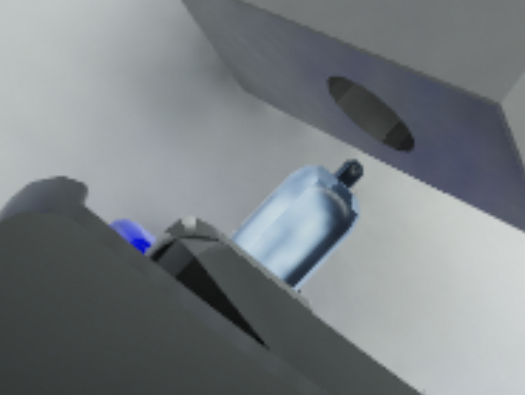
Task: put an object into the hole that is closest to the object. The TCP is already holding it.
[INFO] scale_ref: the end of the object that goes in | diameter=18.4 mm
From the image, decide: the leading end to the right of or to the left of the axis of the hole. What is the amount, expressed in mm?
Right, 5.0 mm
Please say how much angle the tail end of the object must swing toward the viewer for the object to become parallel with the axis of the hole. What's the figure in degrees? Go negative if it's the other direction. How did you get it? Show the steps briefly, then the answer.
If it were straight, the object would be seen about 75° from end-on
It's seen about 88° from end-on
Its tail end leans 88 - 75 = 13° away from the viewer, so its leading end points toward the viewer
So: 13
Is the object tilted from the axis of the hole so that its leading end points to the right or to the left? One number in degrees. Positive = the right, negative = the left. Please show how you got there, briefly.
Leading end at (359, 163)
20 mm back along its center line: (295, 229)
If it were straight, that would be at (301, 233)
The difference has a component of 5.8 px to the left
At about 4.7 px/mm, that's 5.8 / 4.7 = 1.2 mm
Its tail end leans asin(1.2 / 20) = 3° that way, so its leading end points to the right
So: 3
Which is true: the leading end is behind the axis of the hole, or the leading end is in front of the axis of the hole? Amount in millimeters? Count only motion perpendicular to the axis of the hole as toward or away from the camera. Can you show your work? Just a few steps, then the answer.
Leading end at (359, 163), hole at (370, 114)
Gap along the axis ≈ 9.2 mm
Pushed straight in, it lands at (385, 131)
Its miss has a component of 3.4 px away from the viewer
Scale that way ≈ 1.43 px/mm
Offset = 3.4 / 1.43 = 2.4 mm
So: Behind, 2.4 mm
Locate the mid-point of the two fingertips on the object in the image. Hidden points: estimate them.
(198, 339)
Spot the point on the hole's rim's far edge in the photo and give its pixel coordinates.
(360, 127)
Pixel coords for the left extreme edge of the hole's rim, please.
(327, 78)
